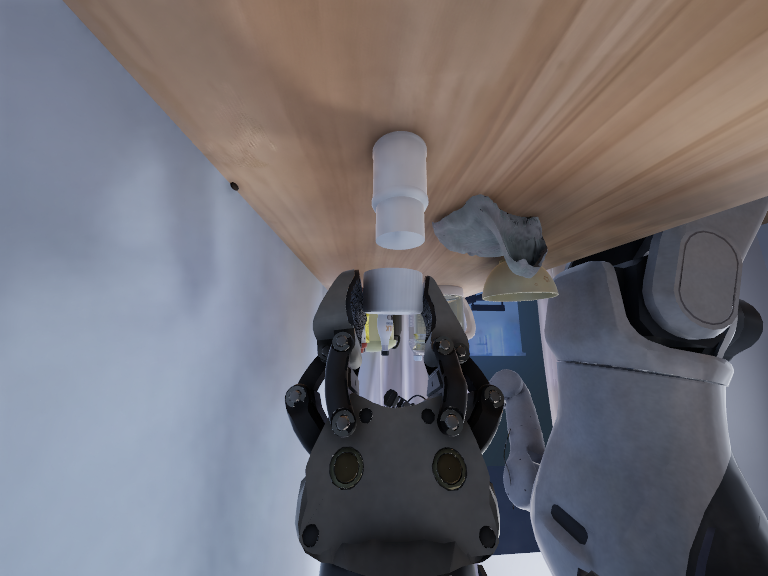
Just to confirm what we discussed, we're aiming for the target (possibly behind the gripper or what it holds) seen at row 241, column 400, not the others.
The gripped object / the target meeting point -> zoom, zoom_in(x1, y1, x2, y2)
zoom_in(330, 200, 460, 330)
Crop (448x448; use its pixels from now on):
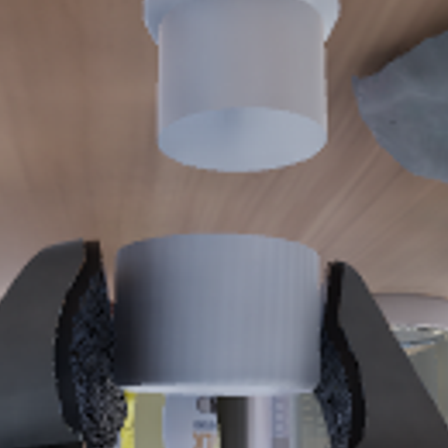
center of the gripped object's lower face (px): (216, 257)
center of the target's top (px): (241, 142)
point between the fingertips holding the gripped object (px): (214, 262)
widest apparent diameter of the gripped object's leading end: 203 px
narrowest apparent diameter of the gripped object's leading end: 44 px
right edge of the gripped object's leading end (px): (317, 258)
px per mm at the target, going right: 5.3
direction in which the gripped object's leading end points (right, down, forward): [0.02, -0.99, 0.16]
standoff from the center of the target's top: 23.2 mm
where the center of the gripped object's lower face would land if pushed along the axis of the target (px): (216, 137)
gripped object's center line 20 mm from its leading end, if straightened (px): (216, 367)
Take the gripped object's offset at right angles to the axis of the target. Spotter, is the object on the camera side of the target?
Yes
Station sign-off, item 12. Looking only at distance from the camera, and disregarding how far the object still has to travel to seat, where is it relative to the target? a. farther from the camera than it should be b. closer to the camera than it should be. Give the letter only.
b
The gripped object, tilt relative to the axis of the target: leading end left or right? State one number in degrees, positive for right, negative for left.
0.6
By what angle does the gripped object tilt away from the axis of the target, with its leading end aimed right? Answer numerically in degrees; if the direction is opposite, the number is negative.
0.6
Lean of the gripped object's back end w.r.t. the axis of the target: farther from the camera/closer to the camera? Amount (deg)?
farther, 1.3 deg
